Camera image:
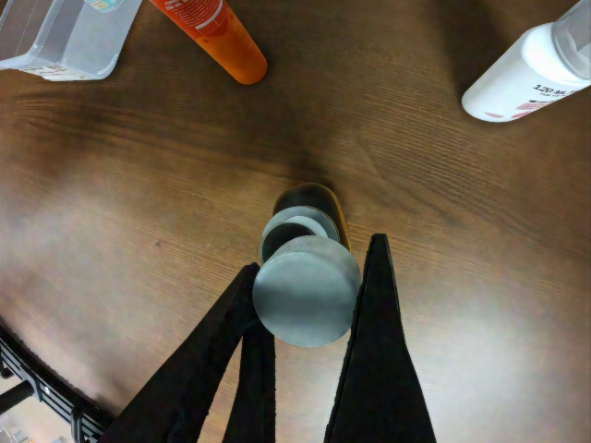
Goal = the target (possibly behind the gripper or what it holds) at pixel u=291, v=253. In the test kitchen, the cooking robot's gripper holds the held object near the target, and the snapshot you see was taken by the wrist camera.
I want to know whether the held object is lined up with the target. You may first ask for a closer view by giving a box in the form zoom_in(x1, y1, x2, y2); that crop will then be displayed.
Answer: zoom_in(200, 160, 420, 380)
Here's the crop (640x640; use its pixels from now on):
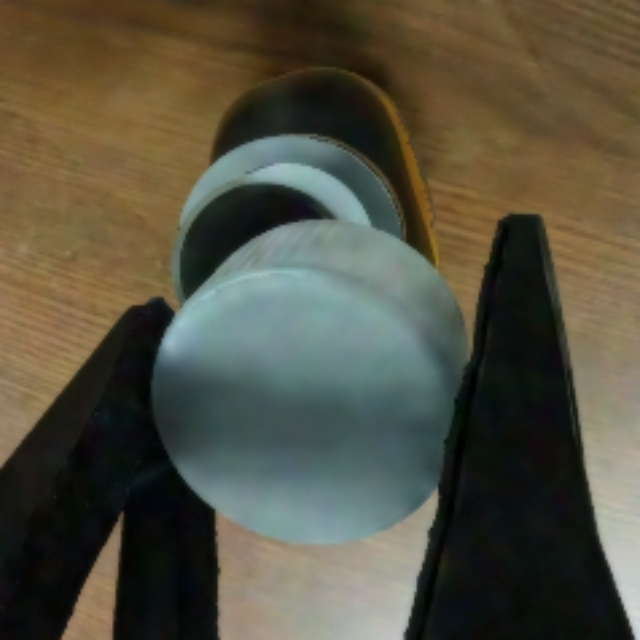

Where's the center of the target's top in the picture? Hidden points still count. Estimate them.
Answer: (265, 272)

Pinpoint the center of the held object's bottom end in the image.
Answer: (330, 352)

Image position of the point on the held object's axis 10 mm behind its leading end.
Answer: (311, 390)

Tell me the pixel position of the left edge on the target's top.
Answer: (170, 268)

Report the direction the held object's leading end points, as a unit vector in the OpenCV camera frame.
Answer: [0.24, -0.19, 0.95]

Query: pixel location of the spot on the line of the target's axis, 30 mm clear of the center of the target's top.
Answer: (192, 339)

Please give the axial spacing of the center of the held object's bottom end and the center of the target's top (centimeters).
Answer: 0.4

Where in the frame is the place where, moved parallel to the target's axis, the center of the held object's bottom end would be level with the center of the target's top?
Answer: (335, 342)

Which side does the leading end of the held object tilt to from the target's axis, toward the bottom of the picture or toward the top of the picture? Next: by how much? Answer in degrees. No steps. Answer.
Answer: 7° up

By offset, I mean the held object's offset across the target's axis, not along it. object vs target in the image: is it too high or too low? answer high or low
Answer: low

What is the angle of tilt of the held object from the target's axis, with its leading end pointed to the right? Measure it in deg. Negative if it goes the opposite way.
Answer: 3

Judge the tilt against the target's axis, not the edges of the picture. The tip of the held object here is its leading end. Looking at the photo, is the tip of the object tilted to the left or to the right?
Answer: To the right.

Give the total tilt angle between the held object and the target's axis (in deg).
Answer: 8
